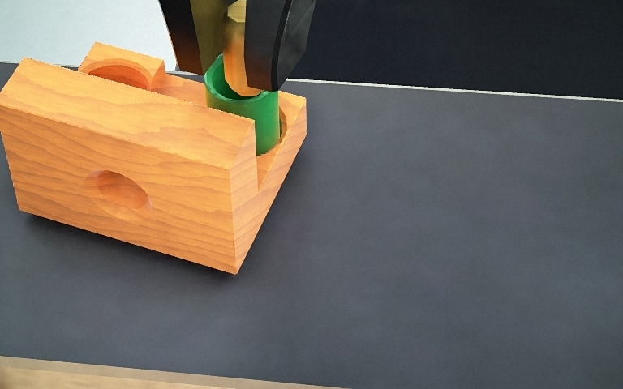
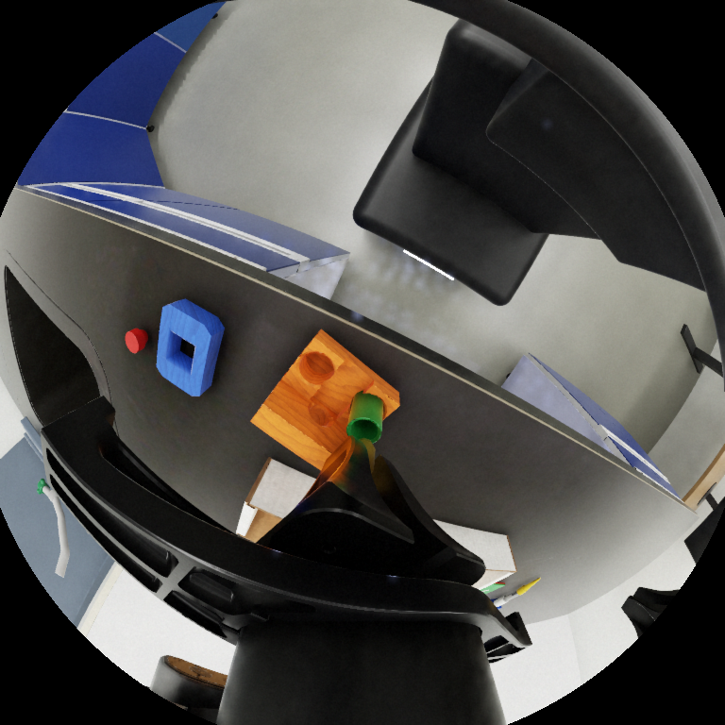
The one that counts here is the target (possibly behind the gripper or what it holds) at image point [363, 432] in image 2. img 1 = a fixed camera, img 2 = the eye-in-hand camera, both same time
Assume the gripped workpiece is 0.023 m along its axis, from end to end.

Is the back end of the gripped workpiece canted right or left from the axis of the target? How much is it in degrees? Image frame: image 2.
0°
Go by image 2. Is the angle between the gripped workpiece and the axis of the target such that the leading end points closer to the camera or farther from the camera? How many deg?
4° farther
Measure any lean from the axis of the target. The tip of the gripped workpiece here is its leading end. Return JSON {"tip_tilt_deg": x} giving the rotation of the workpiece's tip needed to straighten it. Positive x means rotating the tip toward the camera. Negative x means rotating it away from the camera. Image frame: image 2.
{"tip_tilt_deg": 4}
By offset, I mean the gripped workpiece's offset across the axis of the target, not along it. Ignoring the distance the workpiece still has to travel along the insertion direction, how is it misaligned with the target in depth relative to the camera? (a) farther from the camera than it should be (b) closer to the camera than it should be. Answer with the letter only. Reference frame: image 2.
a
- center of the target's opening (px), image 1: (240, 75)
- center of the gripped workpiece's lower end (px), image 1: (249, 85)
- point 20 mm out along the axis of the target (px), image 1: (236, 16)
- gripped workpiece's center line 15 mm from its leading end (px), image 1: (246, 37)
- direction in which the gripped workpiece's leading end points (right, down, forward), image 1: [0.02, 0.69, 0.72]
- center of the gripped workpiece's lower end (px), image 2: (364, 444)
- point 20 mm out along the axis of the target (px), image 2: (359, 459)
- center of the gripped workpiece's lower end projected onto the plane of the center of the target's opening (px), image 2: (364, 441)
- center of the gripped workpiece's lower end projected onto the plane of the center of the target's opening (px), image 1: (249, 92)
